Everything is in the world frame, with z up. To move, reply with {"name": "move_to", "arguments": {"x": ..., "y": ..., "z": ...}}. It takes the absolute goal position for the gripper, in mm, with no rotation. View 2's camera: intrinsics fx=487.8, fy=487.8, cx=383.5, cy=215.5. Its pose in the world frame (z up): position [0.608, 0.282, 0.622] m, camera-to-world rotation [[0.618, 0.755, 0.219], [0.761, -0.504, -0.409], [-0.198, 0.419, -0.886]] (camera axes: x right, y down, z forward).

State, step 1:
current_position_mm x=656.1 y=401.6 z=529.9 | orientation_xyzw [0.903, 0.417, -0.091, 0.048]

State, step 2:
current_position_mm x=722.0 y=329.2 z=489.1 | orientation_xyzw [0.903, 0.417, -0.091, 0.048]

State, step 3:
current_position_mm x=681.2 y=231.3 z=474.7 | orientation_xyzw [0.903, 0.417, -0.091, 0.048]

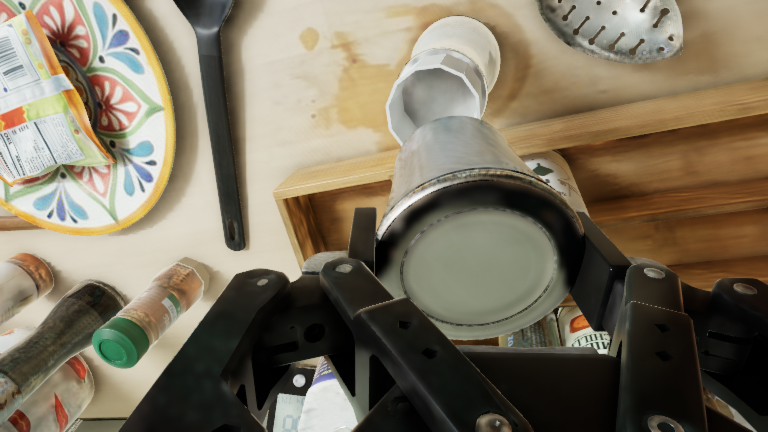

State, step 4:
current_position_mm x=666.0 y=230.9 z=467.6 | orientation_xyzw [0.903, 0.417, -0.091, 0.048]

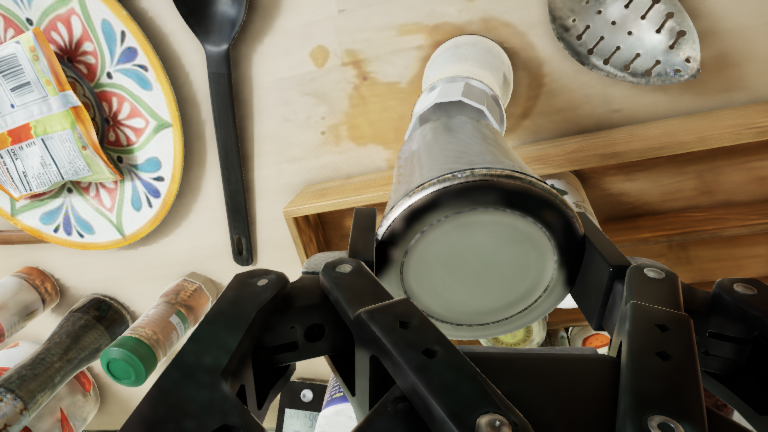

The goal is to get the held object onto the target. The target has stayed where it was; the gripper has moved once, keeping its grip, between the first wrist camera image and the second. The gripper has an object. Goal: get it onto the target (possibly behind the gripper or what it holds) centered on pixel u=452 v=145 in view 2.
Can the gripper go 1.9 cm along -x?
{"name": "move_to", "arguments": {"x": 647.0, "y": 230.9, "z": 467.6}}
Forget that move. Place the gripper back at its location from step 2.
{"name": "move_to", "arguments": {"x": 722.0, "y": 329.2, "z": 489.1}}
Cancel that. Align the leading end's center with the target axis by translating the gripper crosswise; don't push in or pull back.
{"name": "move_to", "arguments": {"x": 660.7, "y": 232.8, "z": 467.6}}
